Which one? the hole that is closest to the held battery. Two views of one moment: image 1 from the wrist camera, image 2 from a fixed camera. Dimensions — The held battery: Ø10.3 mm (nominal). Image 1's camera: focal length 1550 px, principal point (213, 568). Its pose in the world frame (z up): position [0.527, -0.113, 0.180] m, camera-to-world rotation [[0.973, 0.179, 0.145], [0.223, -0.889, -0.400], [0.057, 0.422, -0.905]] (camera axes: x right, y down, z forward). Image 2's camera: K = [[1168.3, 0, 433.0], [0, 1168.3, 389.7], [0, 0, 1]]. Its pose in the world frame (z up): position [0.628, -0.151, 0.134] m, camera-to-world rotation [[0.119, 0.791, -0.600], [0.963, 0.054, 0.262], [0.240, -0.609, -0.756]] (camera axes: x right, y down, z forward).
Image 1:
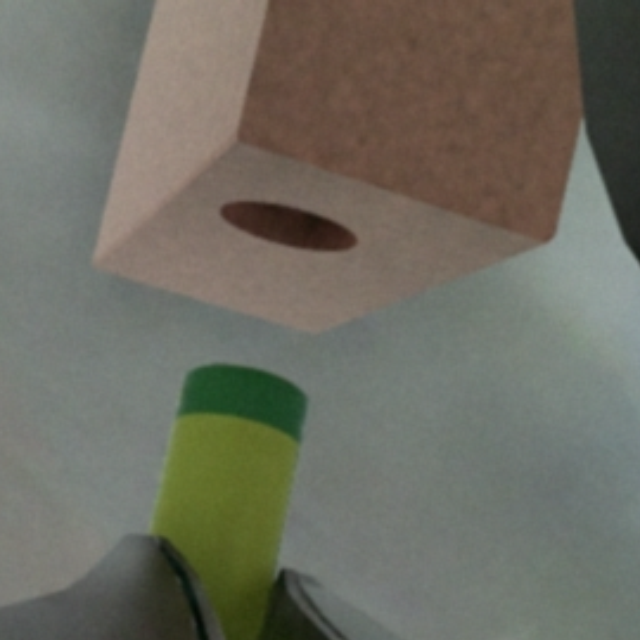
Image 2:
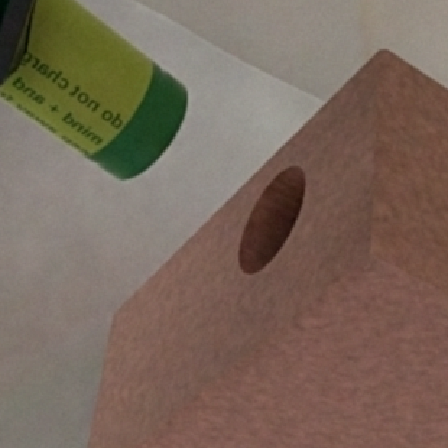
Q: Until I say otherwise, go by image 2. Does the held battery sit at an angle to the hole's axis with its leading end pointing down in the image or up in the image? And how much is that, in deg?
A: 8° down
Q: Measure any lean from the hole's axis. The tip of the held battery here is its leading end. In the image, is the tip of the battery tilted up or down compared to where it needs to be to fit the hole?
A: down
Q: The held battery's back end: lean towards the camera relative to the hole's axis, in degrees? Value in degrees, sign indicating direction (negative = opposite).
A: 6
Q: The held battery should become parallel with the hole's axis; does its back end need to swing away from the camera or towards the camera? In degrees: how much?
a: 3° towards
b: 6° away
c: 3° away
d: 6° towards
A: b
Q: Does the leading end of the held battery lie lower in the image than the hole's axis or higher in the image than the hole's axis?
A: higher
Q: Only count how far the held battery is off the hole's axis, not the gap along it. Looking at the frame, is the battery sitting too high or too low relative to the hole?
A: Too high
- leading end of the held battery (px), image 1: (249, 374)
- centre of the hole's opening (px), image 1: (288, 227)
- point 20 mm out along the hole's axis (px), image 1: (231, 467)
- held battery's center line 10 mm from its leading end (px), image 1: (224, 493)
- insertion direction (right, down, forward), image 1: [0.23, -0.97, 0.05]
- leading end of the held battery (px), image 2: (162, 141)
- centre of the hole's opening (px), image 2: (271, 219)
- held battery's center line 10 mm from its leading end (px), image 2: (68, 72)
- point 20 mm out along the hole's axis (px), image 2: (76, 117)
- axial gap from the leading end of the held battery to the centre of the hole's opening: 1.27 cm
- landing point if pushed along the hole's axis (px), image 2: (281, 205)
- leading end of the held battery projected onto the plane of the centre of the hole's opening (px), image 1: (286, 220)
